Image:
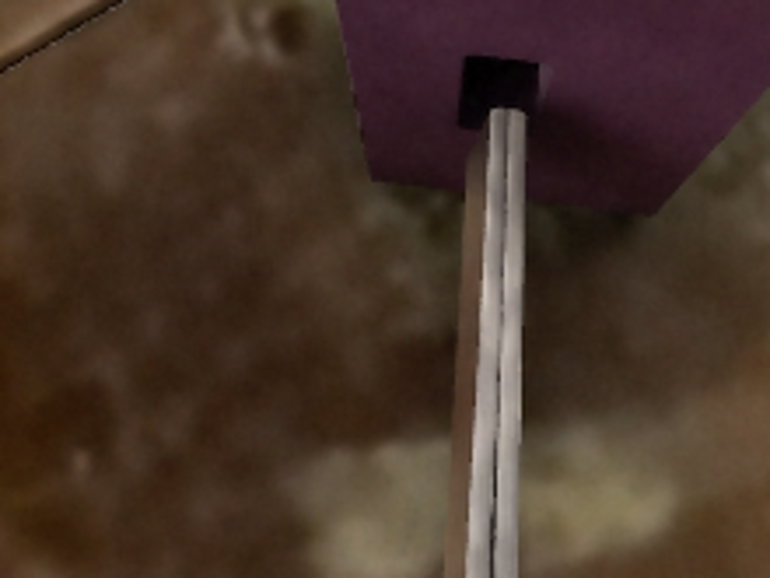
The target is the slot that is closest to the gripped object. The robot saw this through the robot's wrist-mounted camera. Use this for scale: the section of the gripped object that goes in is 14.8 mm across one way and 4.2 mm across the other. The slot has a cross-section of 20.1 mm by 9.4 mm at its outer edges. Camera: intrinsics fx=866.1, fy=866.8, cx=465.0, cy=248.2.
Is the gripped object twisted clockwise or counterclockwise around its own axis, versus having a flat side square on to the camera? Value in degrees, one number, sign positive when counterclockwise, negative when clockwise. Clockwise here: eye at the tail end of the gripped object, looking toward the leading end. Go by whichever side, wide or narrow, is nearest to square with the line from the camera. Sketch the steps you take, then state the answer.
Across its leading end, its midline runs from (478, 131) to (512, 135)
Square to the camera, that would run from (477, 132) to (512, 133)
So it's rolled about 11° clockwise
So: -11

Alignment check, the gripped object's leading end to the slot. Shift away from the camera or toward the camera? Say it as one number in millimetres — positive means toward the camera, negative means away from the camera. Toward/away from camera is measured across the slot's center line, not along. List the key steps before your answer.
Leading end at (495, 133), slot at (500, 99)
Gap along the axis ≈ 3.0 mm
Pushed straight in, it lands at (498, 108)
Its miss has a component of 9.2 px away from the camera
Scale that way ≈ 3.65 px/mm
Offset = 9.2 / 3.65 = 2.5 mm
So: +2.5

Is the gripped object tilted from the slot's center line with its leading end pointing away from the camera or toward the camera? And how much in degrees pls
away, 1°

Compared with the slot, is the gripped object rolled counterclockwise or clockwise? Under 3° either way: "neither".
clockwise

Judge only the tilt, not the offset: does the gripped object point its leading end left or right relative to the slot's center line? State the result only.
left

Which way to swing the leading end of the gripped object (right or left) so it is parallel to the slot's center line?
right

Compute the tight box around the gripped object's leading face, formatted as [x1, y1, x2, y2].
[466, 104, 528, 158]

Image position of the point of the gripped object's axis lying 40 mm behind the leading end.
(481, 496)

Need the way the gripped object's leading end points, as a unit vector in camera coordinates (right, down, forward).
[0.05, -0.96, 0.27]

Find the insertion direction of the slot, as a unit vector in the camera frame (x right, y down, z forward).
[0.12, -0.96, 0.25]

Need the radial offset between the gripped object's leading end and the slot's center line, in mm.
2.5 mm
